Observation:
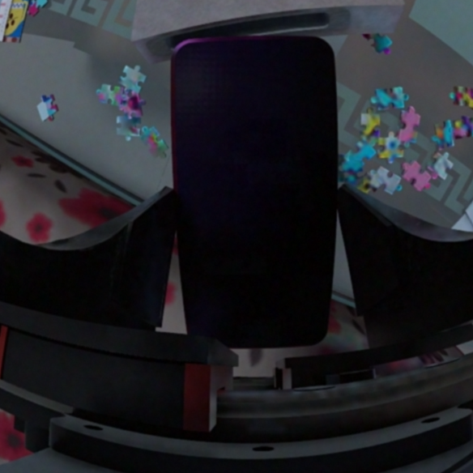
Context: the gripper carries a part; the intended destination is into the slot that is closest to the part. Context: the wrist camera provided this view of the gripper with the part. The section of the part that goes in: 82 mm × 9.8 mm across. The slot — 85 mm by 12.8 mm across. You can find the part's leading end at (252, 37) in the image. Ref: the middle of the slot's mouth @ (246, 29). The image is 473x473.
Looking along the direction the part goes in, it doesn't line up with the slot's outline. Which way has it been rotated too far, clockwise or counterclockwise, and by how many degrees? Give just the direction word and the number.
clockwise 7
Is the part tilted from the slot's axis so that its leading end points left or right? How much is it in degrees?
Right, 5°
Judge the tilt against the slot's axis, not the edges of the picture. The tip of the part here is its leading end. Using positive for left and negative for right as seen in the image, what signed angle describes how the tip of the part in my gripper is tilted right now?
-5°
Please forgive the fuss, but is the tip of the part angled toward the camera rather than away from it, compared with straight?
Yes
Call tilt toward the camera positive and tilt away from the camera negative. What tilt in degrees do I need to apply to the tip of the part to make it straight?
-19°
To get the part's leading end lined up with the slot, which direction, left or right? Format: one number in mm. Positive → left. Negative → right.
2.5
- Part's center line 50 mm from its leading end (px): (254, 135)
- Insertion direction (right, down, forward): [-0.08, -0.97, 0.23]
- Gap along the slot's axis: 4.2 mm
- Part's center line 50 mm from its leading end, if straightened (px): (263, 128)
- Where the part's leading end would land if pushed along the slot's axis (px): (251, 30)
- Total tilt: 19°
